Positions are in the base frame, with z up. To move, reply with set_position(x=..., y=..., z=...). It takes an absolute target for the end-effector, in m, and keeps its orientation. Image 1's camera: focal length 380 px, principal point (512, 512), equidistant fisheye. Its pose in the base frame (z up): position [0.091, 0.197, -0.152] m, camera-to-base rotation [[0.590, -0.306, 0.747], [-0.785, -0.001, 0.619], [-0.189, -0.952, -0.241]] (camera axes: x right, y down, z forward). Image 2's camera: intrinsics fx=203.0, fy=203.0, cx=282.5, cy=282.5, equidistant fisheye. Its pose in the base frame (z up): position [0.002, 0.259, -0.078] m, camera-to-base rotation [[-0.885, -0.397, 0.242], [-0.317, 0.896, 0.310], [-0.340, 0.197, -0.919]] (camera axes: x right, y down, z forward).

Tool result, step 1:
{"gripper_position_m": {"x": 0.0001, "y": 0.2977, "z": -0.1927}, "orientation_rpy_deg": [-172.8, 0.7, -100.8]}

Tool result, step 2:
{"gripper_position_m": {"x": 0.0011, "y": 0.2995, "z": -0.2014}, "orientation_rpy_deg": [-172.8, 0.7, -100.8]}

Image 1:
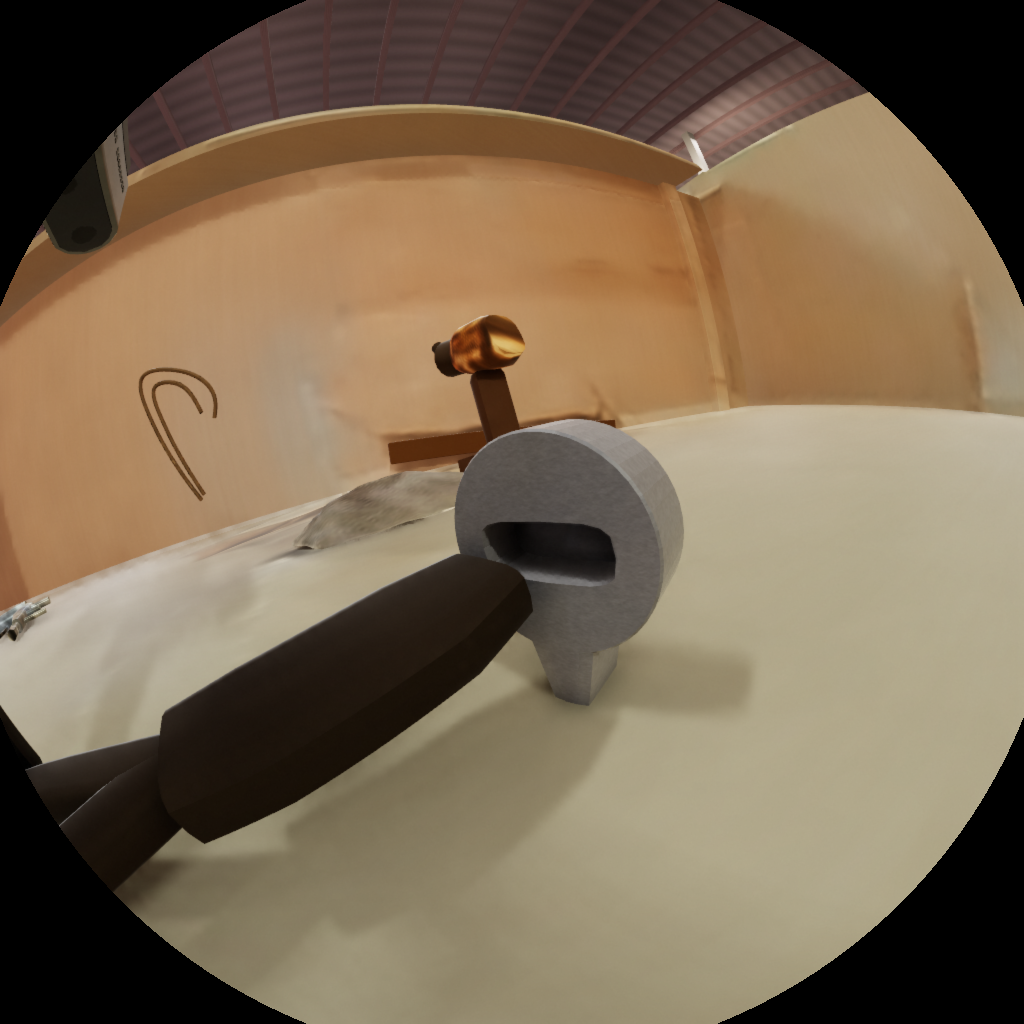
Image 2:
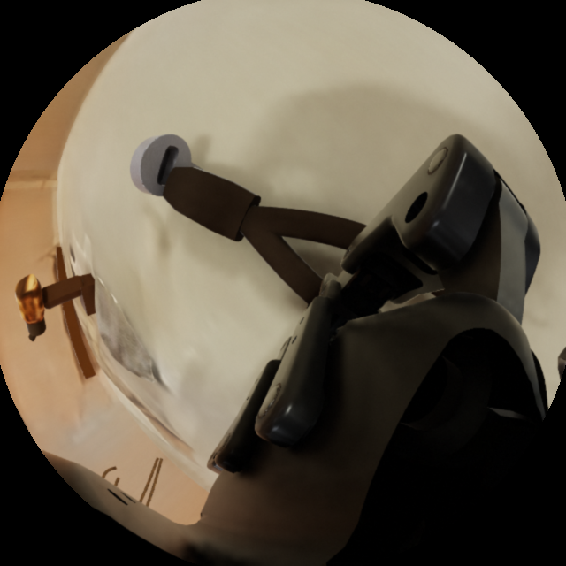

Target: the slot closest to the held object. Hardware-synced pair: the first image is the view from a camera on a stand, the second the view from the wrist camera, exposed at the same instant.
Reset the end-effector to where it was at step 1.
set_position(x=0.0001, y=0.2977, z=-0.1927)
